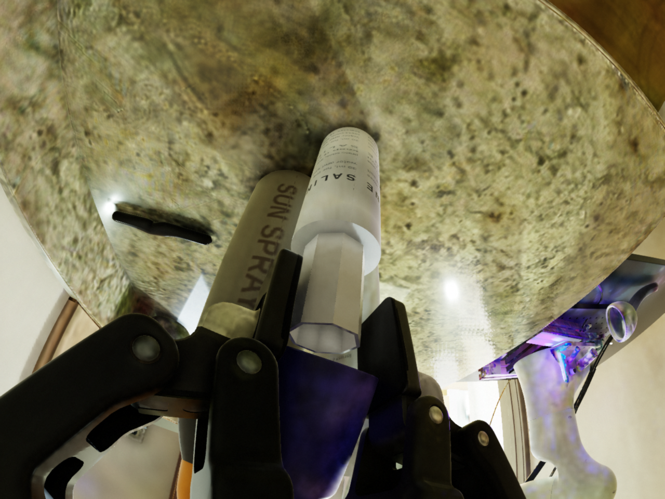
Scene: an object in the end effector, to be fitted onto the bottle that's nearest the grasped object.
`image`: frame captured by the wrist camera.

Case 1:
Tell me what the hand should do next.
Tilt the object's rear end 11° right and 17° toward the camera, pivoting on its leading end. Then slide it straight on.
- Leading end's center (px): [321, 361]
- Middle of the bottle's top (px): [323, 339]
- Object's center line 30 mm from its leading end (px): [288, 452]
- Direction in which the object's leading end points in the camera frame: [0.31, -0.85, 0.42]
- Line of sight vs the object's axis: 87°
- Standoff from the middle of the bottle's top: 7.3 mm
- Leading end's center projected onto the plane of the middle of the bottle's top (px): [324, 339]
